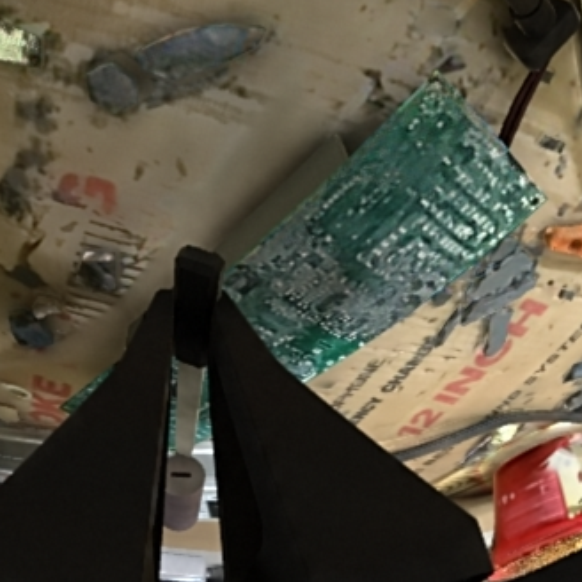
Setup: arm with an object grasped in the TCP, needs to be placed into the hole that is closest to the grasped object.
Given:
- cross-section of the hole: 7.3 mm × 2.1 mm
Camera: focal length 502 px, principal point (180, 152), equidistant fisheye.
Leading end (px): (183, 454)
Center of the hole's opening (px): (181, 474)
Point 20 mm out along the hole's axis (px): (182, 453)
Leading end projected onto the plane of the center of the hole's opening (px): (183, 457)
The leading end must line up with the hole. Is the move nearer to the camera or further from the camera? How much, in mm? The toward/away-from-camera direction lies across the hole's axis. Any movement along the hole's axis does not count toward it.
Nearer, 7 mm
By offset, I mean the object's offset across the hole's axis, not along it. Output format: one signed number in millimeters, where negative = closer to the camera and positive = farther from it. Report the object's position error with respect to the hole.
7
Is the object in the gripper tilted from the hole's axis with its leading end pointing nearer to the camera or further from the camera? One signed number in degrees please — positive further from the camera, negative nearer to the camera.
5
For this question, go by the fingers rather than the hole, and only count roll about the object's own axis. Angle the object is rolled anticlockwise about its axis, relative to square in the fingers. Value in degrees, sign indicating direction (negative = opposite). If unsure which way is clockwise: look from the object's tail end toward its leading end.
-24
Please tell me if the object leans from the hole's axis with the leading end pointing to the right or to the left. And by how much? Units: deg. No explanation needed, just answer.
0 degrees
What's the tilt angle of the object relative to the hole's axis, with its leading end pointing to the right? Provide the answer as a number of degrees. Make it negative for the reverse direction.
0
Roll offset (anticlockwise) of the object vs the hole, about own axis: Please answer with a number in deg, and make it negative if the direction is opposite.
-20
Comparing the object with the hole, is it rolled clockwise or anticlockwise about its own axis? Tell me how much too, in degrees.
Clockwise, 20 degrees
